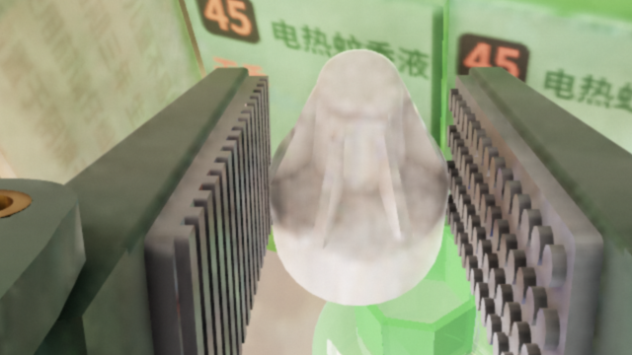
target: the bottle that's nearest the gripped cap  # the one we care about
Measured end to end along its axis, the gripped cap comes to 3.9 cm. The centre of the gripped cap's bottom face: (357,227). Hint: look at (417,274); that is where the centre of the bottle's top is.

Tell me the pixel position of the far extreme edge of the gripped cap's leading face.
(355,155)
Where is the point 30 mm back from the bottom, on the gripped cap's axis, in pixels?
(358,122)
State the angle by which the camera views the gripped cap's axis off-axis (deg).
26°
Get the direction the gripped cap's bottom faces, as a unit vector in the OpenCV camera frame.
[0.01, 0.40, 0.92]
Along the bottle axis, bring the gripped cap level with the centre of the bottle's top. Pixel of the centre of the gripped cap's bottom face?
(360,246)
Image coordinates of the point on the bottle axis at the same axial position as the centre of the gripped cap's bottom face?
(417,256)
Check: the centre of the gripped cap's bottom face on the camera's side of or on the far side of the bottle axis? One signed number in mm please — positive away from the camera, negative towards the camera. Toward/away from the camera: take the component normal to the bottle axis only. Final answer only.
+6.2
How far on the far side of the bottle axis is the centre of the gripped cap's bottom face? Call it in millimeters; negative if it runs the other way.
+6.2
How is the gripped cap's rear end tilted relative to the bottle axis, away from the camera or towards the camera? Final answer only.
Towards
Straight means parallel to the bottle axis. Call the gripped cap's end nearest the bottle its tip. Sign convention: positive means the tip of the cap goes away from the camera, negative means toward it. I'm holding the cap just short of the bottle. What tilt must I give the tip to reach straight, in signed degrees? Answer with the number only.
-9
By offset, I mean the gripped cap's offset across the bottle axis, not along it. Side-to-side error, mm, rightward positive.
-9.1 mm
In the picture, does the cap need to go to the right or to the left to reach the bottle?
It needs to go to the right.
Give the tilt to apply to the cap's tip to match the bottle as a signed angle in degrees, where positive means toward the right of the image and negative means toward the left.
+4°
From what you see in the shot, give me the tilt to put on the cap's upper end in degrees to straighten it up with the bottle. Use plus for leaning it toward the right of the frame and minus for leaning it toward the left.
-4°
